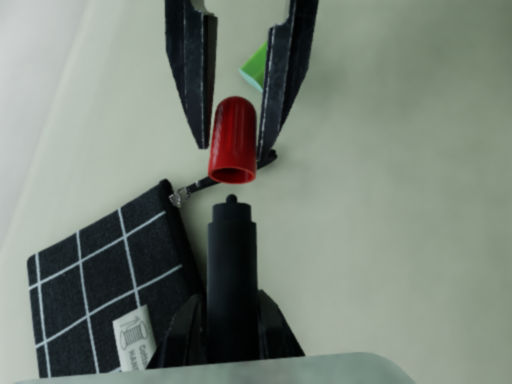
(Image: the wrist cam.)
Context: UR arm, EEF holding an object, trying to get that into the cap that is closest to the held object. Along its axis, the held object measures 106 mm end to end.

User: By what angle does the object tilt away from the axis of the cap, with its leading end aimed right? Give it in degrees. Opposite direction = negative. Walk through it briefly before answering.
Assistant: Leading end at [231, 194]
50 mm back along its center line: [233, 329]
If it were straight, that would be at [222, 329]
The difference has a component of 10.5 px right
At about 2.83 px/mm, that's 10.5 / 2.83 = 3.7 mm
Its tail end leans asin(3.7 / 50) = 4° that way, so its leading end points left
Answer: -4
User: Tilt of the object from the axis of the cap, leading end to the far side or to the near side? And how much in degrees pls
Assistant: Near side, 3 deg
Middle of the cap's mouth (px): [231, 175]
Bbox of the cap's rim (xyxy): [211, 167, 252, 183]
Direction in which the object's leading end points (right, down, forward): [-0.03, -0.96, 0.27]
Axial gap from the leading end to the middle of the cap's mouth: 7.7 mm
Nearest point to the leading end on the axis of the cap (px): [230, 194]
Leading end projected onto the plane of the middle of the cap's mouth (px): [232, 176]
